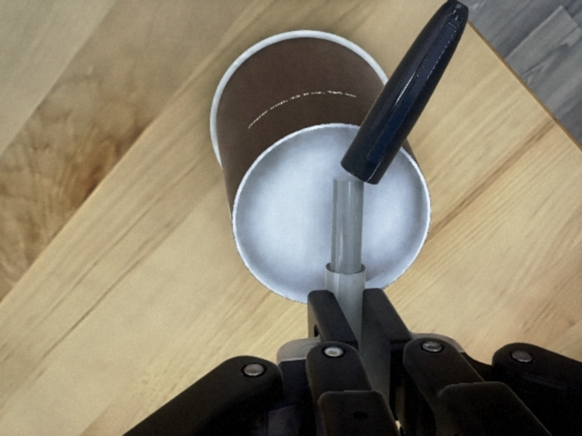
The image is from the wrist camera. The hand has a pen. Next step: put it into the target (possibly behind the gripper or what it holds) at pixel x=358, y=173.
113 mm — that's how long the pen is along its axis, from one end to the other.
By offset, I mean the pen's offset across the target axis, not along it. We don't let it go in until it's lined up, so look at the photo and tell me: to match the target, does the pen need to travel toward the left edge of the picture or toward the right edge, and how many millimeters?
Toward the right edge, 2 mm
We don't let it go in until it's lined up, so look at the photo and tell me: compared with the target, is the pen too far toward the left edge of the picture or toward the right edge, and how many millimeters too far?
Toward the left edge, 2 mm
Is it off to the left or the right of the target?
left
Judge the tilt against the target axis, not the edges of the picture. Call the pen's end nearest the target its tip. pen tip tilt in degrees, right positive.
-28.3
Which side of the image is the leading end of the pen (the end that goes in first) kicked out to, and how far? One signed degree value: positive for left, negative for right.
28.3°
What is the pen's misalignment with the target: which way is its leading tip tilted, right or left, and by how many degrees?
Left, 28.3 degrees
